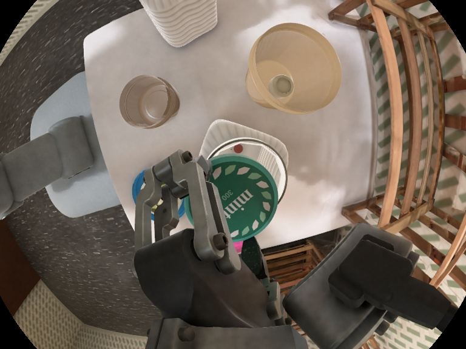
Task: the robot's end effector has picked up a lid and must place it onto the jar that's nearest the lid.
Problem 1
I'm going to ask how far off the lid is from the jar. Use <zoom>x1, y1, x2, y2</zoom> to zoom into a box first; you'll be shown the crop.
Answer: <zoom>140, 120, 360, 340</zoom>
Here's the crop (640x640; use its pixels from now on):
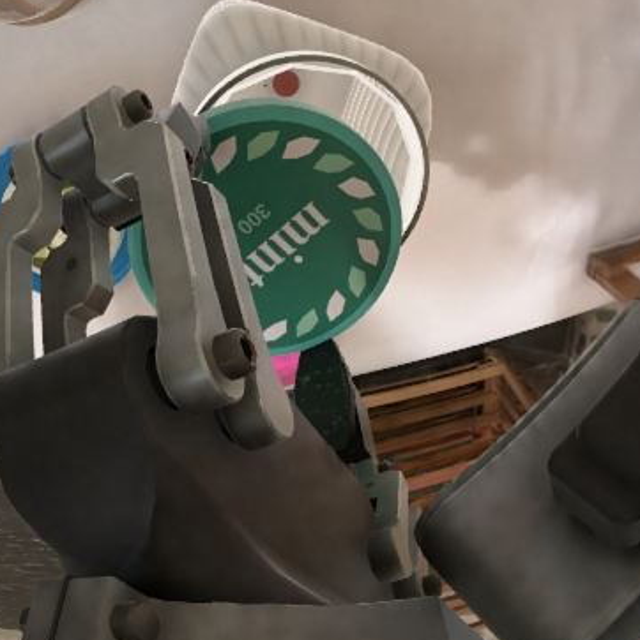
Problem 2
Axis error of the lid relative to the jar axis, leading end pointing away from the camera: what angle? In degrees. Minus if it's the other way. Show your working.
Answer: Leading end at [264, 229]
10 mm back along its center line: [267, 242]
If it were straight, that would be at [267, 243]
The difference has a component of 0.7 px towards the camera
At about 2.84 px/mm, that's 0.7 / 2.84 = 0.2 mm
Its back end leans asin(0.2 / 10) = 1° that way, so its leading end points away from the camera
Answer: +1
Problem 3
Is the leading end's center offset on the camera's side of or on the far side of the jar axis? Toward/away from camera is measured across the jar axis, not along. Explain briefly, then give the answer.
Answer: Leading end at [264, 229], jar at [307, 185]
Gap along the axis ≈ 3.3 mm
Pushed straight on, it lands at [264, 225]
Its miss has a component of 27.0 px away from the camera
Scale that way ≈ 2.76 px/mm
Offset = 27.0 / 2.76 = 9.8 mm
Answer: Far side
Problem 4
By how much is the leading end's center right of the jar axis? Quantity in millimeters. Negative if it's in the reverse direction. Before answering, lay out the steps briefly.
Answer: Leading end at [264, 229], jar at [307, 185]
Gap along the axis ≈ 3.3 mm
Pushed straight on, it lands at [264, 225]
Its miss has a component of 52.6 px left
Scale that way ≈ 3.02 px/mm
Offset = 52.6 / 3.02 = 17.4 mm
Answer: -17.4
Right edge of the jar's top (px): [429, 150]
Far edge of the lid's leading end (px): [296, 333]
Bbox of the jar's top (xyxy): [176, 54, 430, 294]
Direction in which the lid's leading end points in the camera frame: [-0.10, -0.27, 0.96]
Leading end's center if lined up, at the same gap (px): [309, 188]
